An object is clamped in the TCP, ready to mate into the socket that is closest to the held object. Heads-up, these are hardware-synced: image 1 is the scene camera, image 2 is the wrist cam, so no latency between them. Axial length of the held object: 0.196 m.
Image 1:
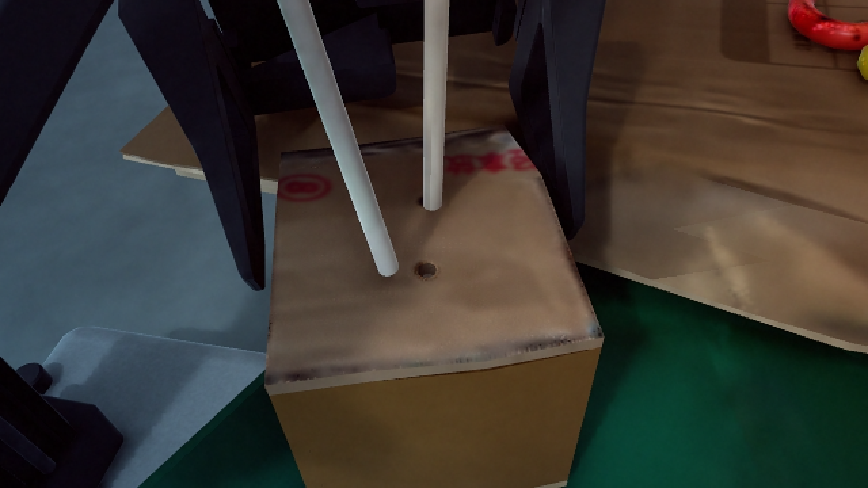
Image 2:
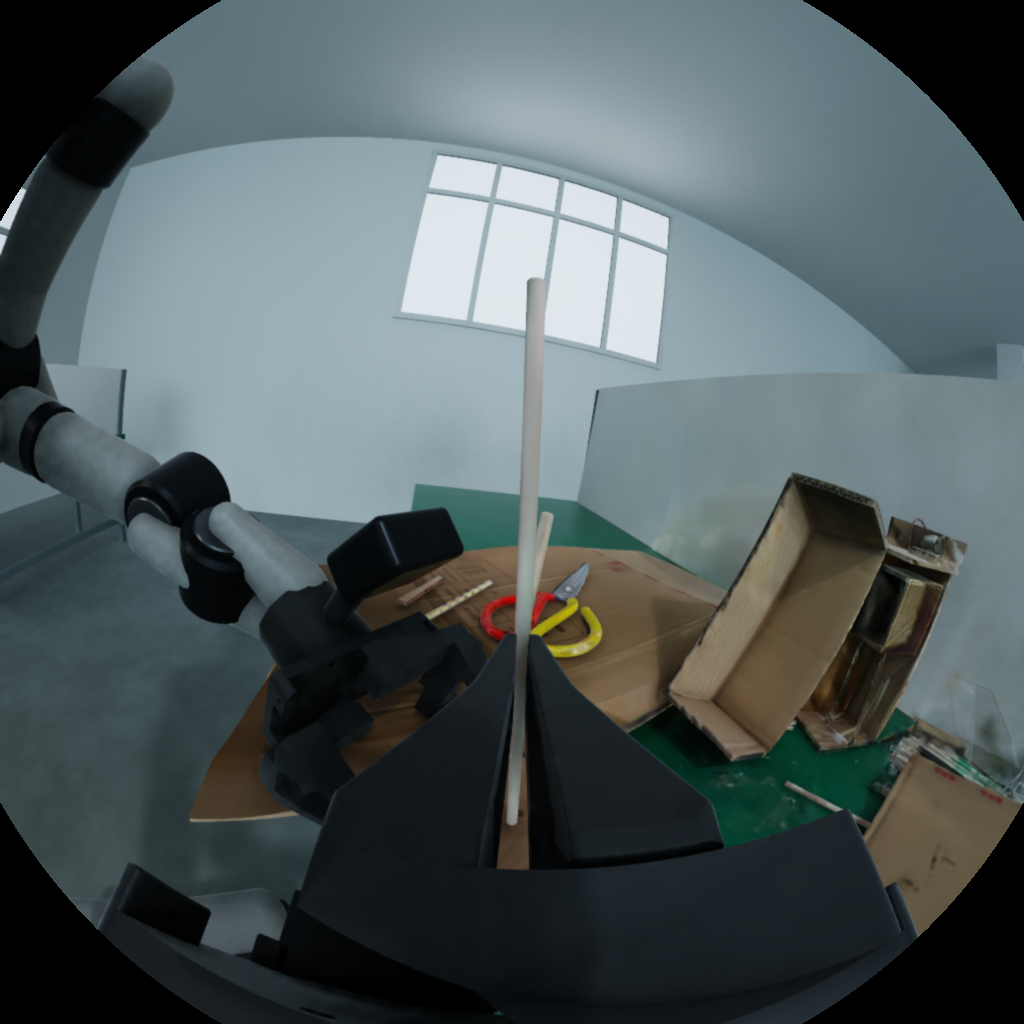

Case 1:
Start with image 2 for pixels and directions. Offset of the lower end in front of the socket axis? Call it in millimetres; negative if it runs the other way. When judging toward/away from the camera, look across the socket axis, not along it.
8.4
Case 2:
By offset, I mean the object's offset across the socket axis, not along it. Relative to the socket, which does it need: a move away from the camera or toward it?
away
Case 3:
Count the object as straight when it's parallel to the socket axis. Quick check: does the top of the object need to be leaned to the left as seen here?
No.
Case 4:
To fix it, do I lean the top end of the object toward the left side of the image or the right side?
Right side
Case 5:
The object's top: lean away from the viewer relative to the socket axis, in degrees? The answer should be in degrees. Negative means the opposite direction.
-5.9
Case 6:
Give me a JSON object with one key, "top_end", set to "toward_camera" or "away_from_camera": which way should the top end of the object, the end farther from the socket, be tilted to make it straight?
{"top_end": "away_from_camera"}
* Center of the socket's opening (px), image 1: (426, 270)
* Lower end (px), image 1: (389, 270)
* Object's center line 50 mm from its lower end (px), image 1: (320, 76)
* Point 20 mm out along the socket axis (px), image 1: (420, 208)
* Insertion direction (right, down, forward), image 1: [0.06, 0.68, 0.73]
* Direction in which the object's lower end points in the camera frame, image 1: [0.19, 0.70, 0.69]
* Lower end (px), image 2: (511, 821)
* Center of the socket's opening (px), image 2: (518, 812)
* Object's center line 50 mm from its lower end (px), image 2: (515, 754)
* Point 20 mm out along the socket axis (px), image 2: (525, 787)
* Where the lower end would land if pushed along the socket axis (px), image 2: (510, 825)
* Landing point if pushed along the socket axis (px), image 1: (390, 279)
